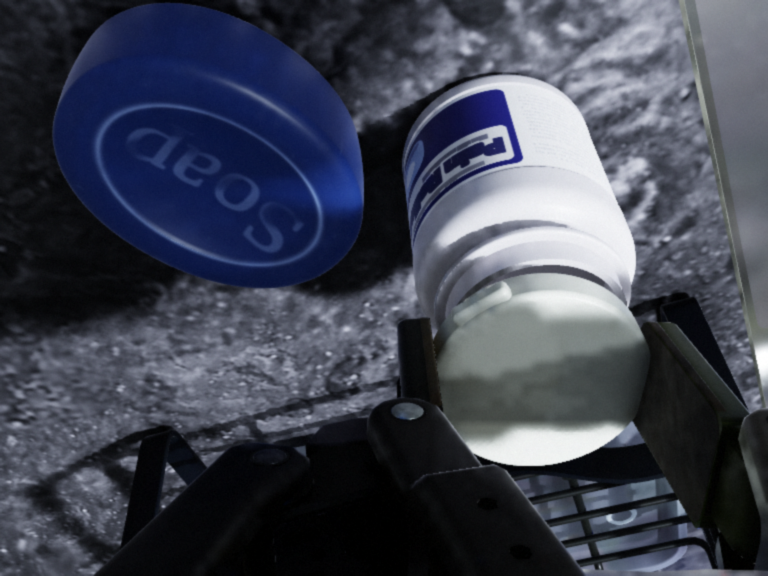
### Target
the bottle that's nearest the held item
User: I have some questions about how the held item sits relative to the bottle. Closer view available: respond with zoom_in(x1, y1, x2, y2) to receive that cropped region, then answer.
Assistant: zoom_in(410, 170, 750, 510)
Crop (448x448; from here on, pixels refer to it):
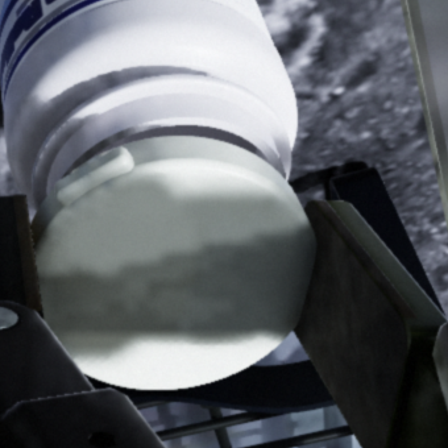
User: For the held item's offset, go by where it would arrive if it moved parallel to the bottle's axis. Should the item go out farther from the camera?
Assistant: No
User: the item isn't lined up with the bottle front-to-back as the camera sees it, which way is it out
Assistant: back, away from the camera
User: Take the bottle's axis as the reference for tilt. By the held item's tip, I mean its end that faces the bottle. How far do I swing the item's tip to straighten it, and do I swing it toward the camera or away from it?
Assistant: 10°, toward the camera
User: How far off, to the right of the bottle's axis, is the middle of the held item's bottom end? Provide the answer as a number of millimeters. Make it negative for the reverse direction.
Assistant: -2.4
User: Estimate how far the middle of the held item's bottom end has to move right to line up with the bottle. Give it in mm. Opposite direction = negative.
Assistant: +2.4
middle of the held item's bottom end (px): (163, 254)
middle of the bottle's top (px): (167, 207)
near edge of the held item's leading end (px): (134, 139)
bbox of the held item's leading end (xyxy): [22, 134, 305, 359]
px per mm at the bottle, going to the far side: 4.4
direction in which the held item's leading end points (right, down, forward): [-0.01, -0.54, 0.84]
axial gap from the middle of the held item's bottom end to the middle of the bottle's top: 7.3 mm
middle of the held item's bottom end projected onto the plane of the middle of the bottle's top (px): (155, 220)
